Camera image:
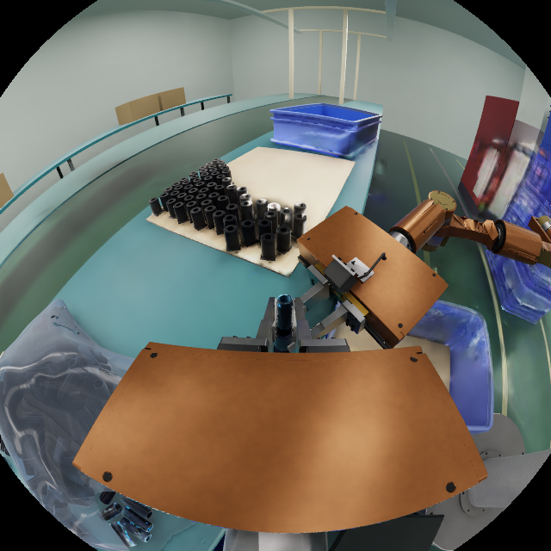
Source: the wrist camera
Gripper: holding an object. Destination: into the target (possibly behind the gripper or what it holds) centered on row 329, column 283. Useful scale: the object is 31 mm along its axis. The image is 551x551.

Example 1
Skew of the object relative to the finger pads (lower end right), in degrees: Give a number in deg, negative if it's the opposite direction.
0
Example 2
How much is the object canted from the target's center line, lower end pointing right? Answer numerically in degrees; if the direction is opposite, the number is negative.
1
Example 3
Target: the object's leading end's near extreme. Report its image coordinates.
(284, 330)
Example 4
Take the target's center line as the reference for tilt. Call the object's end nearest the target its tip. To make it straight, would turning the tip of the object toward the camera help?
No
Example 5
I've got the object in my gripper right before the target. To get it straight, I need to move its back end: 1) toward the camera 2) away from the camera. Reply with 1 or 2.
1
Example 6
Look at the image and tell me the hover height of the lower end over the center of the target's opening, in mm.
8.8 mm
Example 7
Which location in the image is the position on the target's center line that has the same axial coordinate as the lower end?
(284, 325)
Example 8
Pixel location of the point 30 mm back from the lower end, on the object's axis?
(284, 299)
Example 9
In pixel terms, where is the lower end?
(284, 325)
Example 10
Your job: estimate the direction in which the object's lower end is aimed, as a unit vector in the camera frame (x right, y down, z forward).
[0.02, 0.82, 0.57]
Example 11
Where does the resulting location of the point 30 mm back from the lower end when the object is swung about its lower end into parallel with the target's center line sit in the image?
(285, 307)
